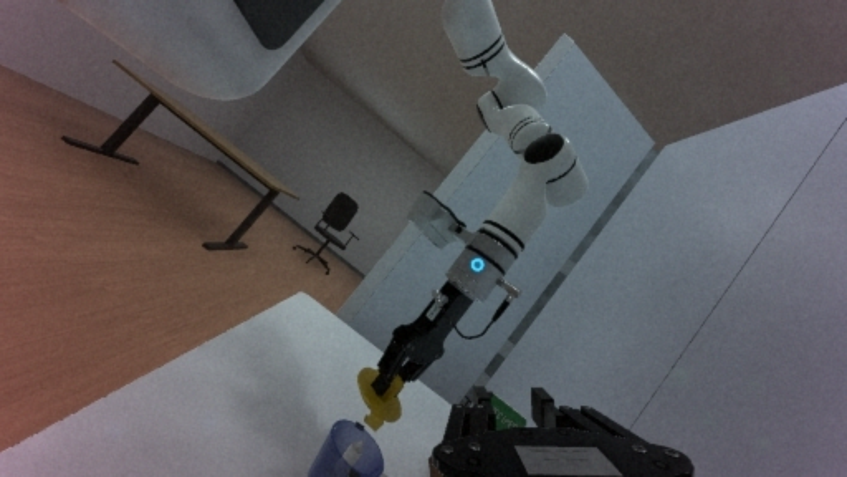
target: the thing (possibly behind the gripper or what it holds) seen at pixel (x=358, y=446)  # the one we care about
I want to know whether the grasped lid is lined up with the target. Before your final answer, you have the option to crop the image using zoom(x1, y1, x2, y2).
zoom(290, 287, 480, 477)
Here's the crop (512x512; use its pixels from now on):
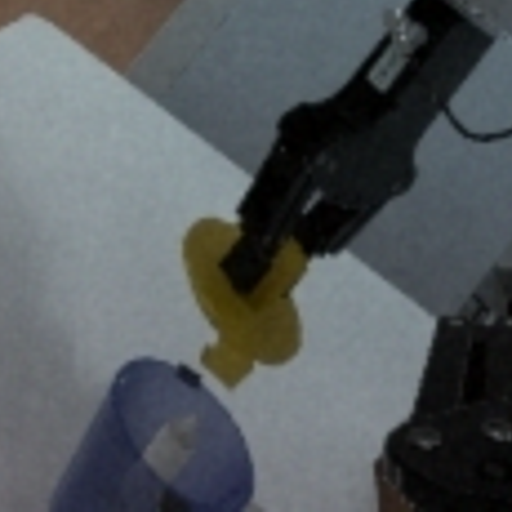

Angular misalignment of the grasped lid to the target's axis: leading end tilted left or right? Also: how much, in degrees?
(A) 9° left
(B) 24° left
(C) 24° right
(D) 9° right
A

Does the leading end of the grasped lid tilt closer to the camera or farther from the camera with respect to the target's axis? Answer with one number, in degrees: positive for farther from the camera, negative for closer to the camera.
+5

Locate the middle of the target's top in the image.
(185, 429)

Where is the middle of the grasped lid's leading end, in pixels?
(226, 303)

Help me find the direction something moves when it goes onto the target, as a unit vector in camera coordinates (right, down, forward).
[-0.63, 0.78, -0.07]

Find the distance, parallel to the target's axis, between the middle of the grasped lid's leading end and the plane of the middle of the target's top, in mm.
28.5 mm

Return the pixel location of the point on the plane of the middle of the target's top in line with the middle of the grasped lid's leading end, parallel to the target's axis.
(183, 357)
